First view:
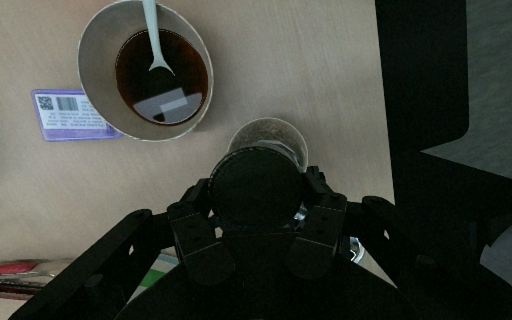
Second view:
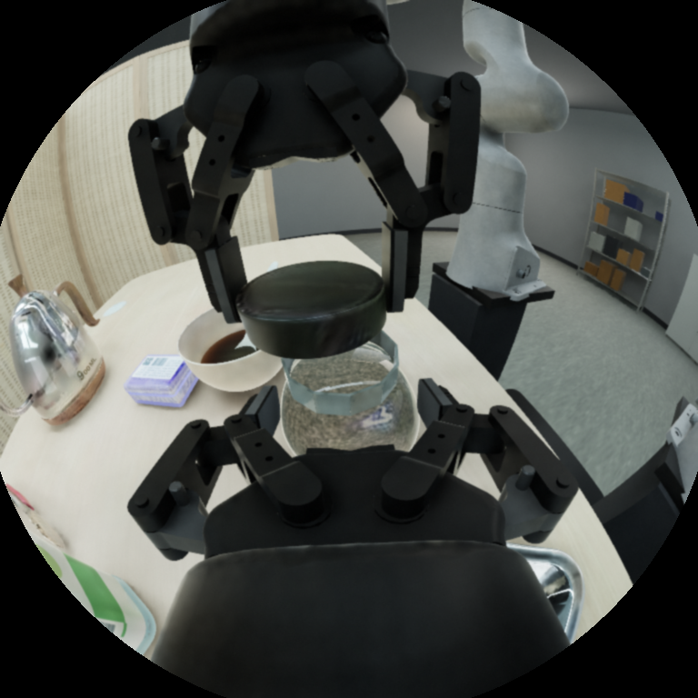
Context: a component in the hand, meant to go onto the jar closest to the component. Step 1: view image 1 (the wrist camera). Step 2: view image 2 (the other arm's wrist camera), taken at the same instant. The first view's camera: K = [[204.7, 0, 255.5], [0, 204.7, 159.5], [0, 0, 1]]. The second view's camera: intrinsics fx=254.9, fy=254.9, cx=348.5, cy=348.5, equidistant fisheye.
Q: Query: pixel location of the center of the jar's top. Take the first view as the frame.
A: (268, 177)
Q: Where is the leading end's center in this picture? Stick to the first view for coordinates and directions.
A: (256, 184)
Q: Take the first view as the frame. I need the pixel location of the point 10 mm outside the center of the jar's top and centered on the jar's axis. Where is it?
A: (269, 181)
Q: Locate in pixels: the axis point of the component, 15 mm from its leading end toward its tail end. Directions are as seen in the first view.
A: (257, 192)
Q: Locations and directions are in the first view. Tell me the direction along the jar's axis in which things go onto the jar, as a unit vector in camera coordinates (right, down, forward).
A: [-0.03, -0.28, 0.96]
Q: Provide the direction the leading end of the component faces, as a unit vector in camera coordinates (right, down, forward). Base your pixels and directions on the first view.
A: [-0.03, -0.28, 0.96]
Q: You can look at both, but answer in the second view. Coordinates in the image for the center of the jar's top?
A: (339, 351)
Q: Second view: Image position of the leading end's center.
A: (315, 315)
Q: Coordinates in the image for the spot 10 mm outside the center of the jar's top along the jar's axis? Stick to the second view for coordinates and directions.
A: (338, 335)
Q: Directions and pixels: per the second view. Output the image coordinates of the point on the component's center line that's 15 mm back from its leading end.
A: (312, 286)
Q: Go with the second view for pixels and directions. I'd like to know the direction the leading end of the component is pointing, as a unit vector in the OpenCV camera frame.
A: [0.04, 0.80, 0.60]
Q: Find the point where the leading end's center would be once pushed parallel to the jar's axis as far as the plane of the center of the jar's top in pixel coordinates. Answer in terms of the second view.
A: (319, 349)
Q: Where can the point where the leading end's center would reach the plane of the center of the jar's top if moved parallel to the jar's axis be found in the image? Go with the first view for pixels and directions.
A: (256, 175)
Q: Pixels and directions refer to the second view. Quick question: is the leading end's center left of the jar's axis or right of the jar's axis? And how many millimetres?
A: left, 10.3 mm
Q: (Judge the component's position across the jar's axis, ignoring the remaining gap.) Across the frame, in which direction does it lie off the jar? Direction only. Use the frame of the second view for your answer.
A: left
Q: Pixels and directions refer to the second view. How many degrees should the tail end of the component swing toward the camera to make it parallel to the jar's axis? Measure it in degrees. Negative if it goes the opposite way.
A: 0.0
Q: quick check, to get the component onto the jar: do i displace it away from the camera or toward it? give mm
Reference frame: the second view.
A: toward the camera, 3.6 mm
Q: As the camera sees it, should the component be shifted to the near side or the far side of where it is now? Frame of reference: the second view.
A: the near side
